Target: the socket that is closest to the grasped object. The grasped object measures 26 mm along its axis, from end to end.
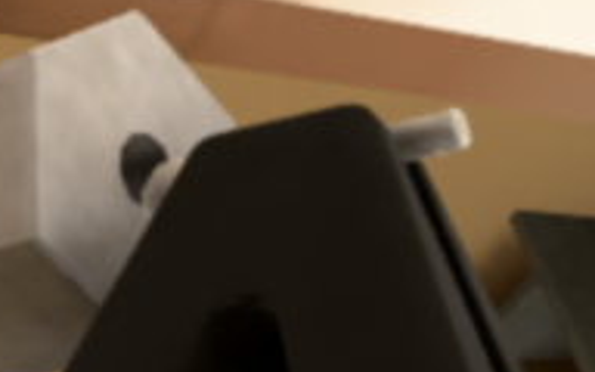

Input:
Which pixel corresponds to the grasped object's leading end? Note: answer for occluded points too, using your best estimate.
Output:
(154,203)
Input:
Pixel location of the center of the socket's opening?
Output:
(147,171)
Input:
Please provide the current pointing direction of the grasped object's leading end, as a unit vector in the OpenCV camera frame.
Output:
[-0.86, 0.24, 0.44]
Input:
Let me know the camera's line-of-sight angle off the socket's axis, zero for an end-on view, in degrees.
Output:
51 degrees
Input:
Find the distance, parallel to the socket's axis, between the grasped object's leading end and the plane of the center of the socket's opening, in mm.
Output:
3.2 mm
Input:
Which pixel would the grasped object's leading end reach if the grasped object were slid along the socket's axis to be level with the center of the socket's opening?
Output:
(124,212)
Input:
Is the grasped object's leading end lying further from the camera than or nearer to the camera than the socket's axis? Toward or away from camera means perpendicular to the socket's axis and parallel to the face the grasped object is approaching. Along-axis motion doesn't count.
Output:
nearer
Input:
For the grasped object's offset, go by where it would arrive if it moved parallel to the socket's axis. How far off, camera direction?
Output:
4.2 mm too close to the camera.
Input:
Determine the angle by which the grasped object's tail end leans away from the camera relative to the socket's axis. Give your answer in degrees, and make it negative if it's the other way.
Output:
4
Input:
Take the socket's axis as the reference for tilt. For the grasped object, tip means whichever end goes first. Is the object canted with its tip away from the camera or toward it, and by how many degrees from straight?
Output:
Tip toward the camera, 4°
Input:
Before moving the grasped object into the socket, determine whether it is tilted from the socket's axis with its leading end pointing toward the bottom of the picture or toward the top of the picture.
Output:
up
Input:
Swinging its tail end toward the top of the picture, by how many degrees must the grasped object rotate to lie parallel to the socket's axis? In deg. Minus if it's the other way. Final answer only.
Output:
2
